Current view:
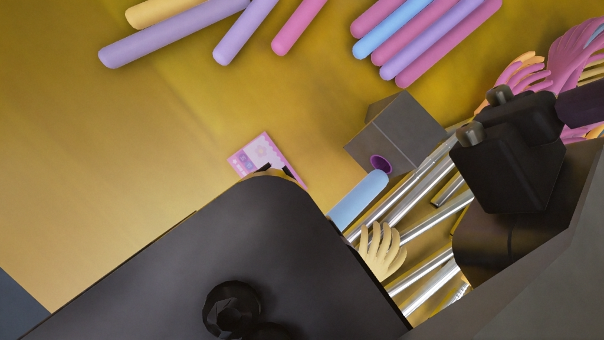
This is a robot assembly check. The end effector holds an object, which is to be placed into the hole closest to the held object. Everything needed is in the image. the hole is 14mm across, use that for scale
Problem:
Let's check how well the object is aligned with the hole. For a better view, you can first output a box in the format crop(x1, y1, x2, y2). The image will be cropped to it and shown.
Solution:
crop(320, 120, 430, 230)
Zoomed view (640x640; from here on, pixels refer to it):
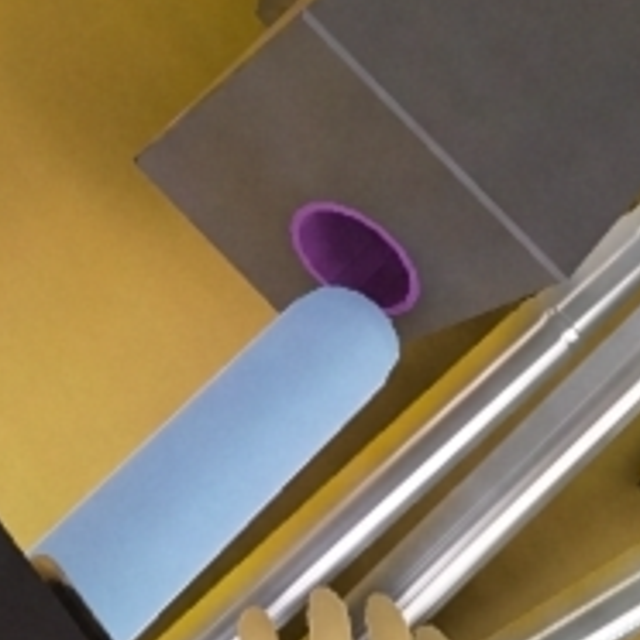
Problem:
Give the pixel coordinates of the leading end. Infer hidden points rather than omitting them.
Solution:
[355, 325]
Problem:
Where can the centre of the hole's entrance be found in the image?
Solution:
[353, 259]
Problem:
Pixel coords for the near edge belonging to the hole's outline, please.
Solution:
[377, 231]
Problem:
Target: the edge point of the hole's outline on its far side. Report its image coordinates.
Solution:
[330, 285]
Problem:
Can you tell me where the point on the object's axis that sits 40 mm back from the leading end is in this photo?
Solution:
[114, 561]
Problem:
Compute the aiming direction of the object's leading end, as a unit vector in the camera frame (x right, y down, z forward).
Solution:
[0.72, -0.57, 0.40]
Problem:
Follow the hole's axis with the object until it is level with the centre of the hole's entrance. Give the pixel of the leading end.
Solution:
[383, 295]
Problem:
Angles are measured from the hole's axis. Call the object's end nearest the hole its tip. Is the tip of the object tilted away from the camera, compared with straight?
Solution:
Yes
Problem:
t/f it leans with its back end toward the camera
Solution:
true
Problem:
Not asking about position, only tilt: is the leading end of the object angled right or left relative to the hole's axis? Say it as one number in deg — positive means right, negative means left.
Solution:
+3
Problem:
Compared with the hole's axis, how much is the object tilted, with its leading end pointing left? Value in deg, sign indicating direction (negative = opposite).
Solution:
-3
